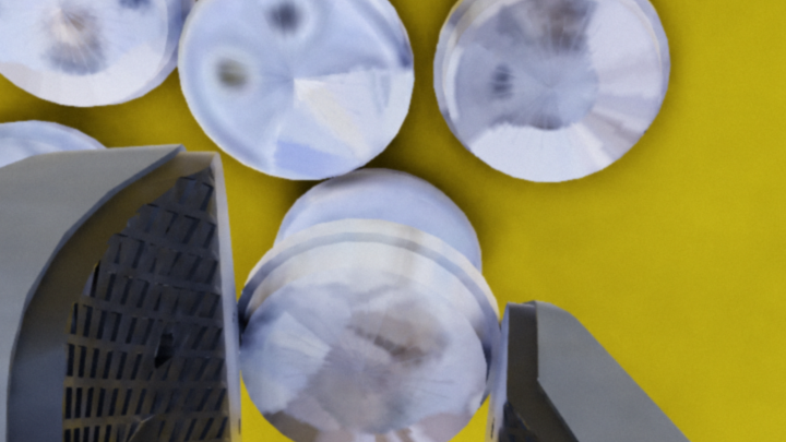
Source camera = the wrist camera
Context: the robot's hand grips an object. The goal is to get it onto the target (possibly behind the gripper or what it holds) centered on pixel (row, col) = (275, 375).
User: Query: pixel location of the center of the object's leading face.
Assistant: (369, 329)

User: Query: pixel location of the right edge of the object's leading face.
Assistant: (499, 351)

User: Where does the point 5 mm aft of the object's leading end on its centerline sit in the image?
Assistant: (364, 361)

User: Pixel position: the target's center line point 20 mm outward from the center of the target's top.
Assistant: (357, 384)

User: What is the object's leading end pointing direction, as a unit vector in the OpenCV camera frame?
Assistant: [0.07, -0.51, 0.86]

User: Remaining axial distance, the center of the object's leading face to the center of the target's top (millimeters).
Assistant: 22.0 mm

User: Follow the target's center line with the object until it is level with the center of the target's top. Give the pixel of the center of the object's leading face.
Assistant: (389, 213)

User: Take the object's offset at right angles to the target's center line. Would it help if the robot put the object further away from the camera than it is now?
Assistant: Yes

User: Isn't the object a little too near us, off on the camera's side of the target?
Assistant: Yes

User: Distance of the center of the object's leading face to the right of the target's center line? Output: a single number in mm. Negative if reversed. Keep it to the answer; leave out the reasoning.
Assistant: 0.3

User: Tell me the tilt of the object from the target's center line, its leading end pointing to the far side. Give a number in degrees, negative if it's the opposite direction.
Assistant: 1

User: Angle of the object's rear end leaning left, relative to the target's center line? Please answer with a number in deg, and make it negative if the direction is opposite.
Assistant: 0
